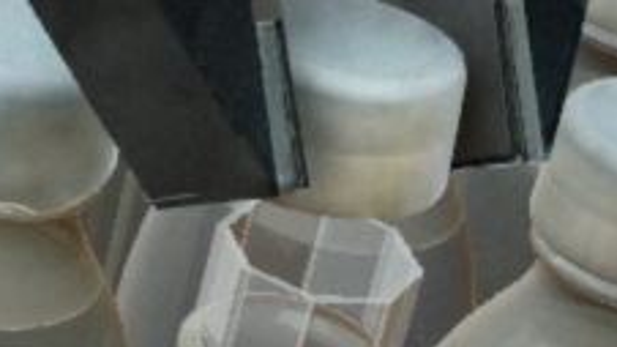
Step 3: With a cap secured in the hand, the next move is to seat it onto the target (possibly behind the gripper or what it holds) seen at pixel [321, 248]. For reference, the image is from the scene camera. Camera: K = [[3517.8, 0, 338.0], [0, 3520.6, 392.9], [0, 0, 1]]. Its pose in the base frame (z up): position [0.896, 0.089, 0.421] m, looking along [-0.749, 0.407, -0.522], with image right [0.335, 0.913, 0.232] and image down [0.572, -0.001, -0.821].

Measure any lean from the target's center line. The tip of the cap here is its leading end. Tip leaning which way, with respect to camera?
Toward the camera.
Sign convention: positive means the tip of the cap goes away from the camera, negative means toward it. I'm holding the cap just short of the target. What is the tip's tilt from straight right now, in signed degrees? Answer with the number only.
-5
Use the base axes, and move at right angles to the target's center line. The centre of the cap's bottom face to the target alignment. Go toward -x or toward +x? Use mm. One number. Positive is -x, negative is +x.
-6
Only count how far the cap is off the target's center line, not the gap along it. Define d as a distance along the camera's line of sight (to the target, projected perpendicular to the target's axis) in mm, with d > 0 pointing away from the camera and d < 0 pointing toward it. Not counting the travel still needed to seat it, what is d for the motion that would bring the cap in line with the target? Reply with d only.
-5
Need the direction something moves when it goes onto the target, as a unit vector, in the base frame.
[0.00, 0.00, -1.00]
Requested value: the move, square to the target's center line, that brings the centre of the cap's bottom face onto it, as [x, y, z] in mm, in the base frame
[6.1, 0.0, 0.0]
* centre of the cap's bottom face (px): (320, 165)
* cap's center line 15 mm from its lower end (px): (341, 57)
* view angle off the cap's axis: 67°
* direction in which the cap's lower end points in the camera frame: [-0.18, 0.88, 0.44]
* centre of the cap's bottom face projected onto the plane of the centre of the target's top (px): (305, 222)
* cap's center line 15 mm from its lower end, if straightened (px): (348, 63)
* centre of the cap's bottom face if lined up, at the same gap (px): (336, 190)
